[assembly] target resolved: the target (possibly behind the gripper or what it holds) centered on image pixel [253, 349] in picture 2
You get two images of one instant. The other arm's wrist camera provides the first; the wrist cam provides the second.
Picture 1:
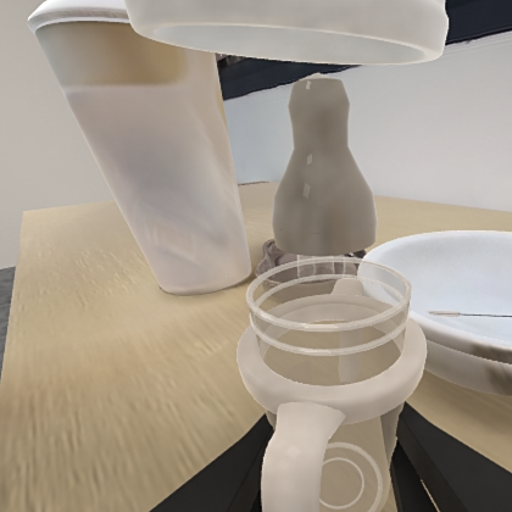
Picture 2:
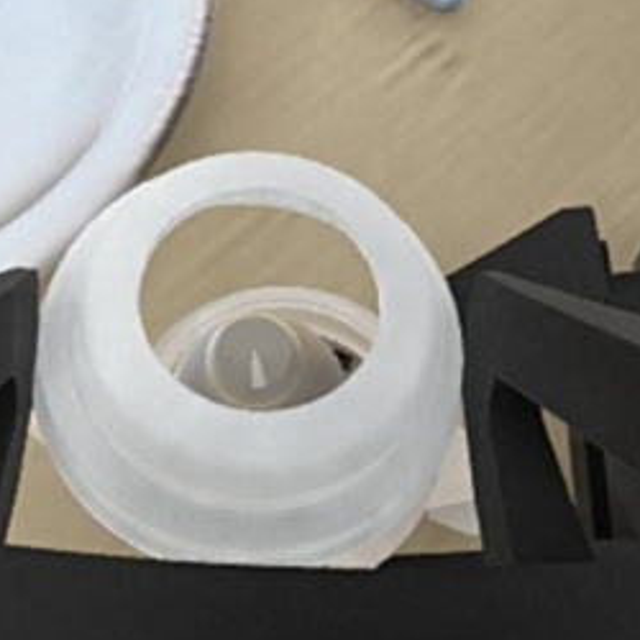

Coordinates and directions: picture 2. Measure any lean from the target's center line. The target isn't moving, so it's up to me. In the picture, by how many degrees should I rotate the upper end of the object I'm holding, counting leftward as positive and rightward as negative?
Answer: 6°

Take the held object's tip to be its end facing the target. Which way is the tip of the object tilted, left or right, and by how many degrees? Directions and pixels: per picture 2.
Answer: Left, 6 degrees

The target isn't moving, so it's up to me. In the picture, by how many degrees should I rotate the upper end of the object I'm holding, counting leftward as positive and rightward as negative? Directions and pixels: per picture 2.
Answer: 6°

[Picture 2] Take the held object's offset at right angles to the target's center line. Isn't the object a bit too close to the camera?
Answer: Yes

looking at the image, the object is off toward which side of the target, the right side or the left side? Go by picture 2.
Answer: the left side

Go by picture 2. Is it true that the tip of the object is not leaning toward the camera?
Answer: No
